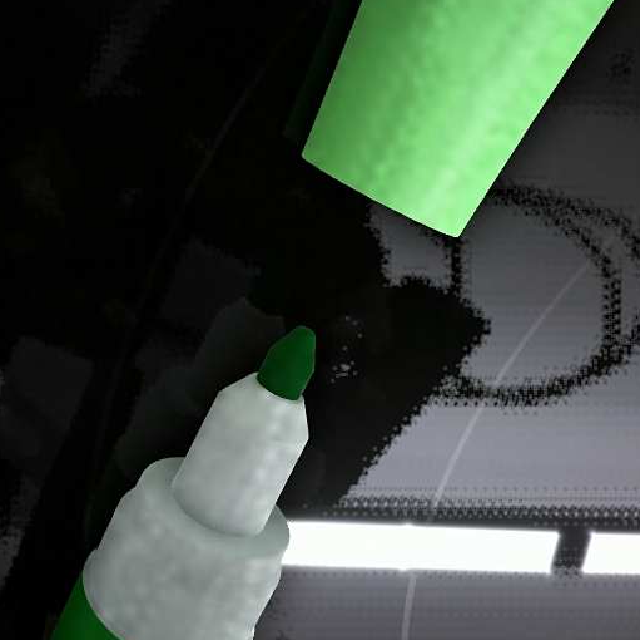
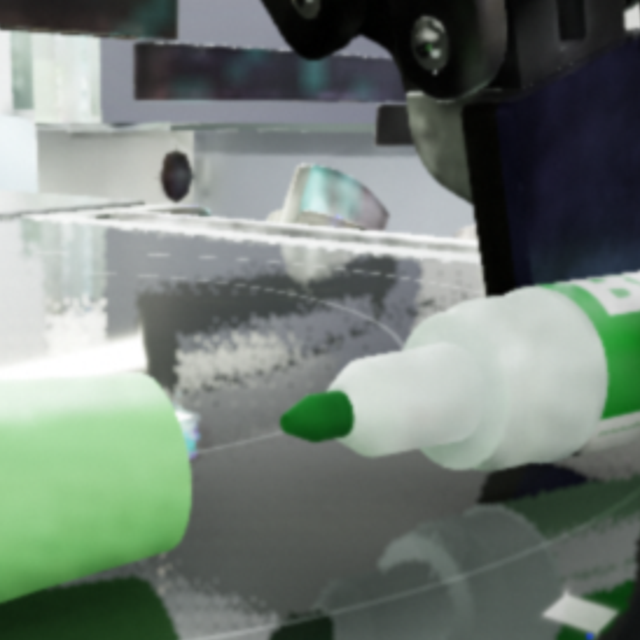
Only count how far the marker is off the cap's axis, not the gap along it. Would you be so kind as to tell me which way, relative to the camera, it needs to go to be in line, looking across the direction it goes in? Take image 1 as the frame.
Away from the camera

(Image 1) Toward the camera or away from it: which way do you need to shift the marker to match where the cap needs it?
Away
